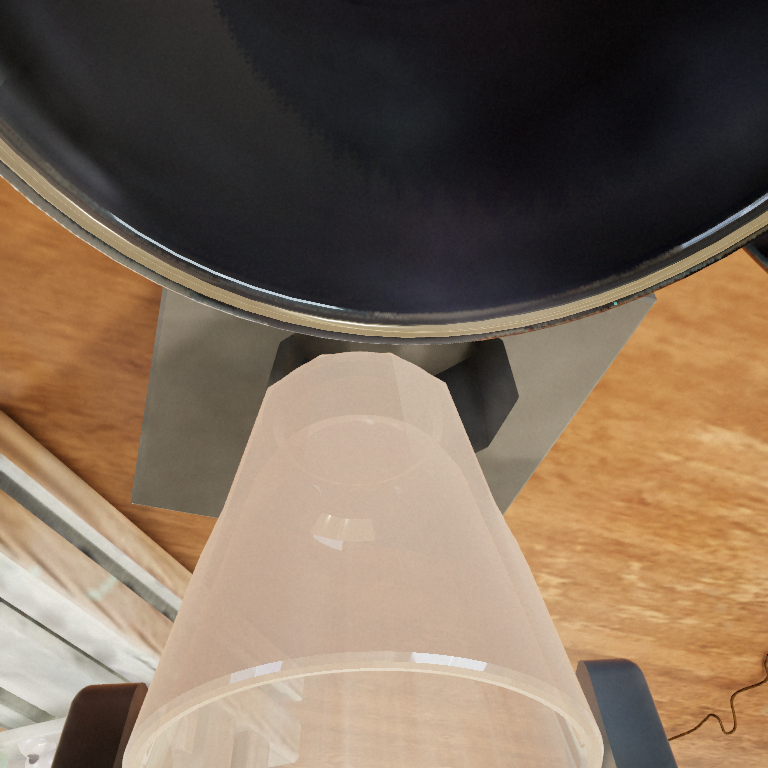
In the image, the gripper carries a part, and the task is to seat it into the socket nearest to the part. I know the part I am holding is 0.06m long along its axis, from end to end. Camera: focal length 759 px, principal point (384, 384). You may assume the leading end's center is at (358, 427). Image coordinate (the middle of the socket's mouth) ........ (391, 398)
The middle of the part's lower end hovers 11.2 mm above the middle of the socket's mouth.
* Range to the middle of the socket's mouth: 14.3 cm
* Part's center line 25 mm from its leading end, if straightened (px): (356, 550)
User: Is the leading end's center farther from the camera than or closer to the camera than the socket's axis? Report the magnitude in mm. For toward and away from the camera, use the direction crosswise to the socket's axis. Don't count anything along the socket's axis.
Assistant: 4 mm closer
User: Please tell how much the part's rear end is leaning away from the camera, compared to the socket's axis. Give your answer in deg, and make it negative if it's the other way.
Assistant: -4
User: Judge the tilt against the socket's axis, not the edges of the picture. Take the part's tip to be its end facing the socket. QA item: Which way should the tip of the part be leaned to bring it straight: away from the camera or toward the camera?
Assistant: The tip should be leaned 4° toward the camera.
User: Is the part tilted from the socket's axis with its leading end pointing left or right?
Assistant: Left
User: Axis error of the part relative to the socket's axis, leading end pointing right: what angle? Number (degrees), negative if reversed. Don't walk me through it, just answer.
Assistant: -2
